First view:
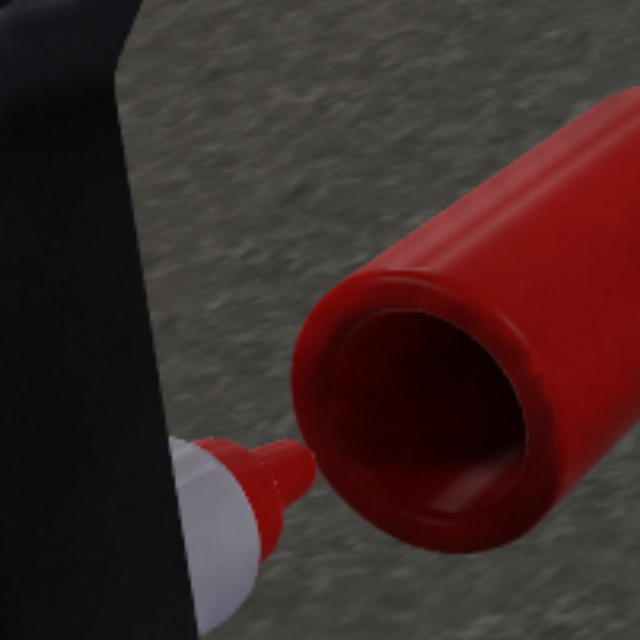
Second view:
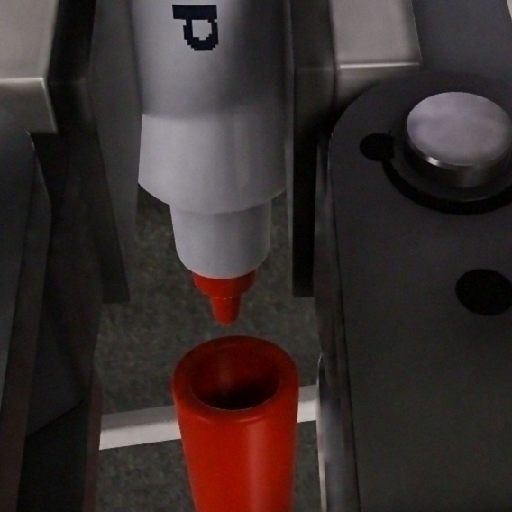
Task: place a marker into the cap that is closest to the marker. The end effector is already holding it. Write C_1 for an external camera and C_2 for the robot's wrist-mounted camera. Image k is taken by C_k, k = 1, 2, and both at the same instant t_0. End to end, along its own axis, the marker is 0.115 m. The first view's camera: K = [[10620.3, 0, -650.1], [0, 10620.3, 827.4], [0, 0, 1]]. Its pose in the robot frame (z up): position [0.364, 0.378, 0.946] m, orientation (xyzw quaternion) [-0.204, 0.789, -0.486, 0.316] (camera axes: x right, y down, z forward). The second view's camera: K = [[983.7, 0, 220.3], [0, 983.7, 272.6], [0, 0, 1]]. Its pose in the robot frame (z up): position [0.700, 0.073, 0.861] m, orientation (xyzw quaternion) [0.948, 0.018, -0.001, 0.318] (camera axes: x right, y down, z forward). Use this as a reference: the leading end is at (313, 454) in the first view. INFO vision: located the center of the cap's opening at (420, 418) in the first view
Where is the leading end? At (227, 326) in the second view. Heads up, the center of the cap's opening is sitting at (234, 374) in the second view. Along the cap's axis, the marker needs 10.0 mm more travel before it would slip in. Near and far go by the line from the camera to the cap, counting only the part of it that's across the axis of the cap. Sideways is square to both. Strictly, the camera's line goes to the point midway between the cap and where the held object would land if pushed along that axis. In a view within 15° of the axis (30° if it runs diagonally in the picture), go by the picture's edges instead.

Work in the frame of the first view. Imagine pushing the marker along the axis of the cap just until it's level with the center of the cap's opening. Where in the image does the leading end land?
(411, 371)
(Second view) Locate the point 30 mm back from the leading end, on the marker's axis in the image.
(215, 111)
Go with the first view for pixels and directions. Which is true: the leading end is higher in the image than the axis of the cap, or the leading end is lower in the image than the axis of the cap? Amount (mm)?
Higher, 2.1 mm
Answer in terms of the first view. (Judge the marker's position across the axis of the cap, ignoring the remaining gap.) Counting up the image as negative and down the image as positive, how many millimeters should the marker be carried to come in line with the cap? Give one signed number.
+2.1 mm
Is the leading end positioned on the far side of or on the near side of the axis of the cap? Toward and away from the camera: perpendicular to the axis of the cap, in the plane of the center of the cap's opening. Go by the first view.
Near side
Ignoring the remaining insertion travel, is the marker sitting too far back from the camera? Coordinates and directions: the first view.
No.
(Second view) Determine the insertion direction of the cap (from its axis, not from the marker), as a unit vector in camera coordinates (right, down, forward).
[0.06, 0.80, 0.60]
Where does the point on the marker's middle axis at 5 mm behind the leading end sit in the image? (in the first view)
(259, 484)
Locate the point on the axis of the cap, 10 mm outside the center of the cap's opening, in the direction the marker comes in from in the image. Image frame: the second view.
(230, 311)
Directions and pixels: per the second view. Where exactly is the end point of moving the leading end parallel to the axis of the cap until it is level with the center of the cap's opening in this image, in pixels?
(232, 389)
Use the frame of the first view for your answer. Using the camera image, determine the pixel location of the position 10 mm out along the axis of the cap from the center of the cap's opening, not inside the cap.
(323, 501)
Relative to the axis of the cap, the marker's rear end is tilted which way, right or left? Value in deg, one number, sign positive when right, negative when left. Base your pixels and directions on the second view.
+1
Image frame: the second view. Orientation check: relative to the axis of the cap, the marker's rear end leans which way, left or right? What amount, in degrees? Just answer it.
Right, 1°
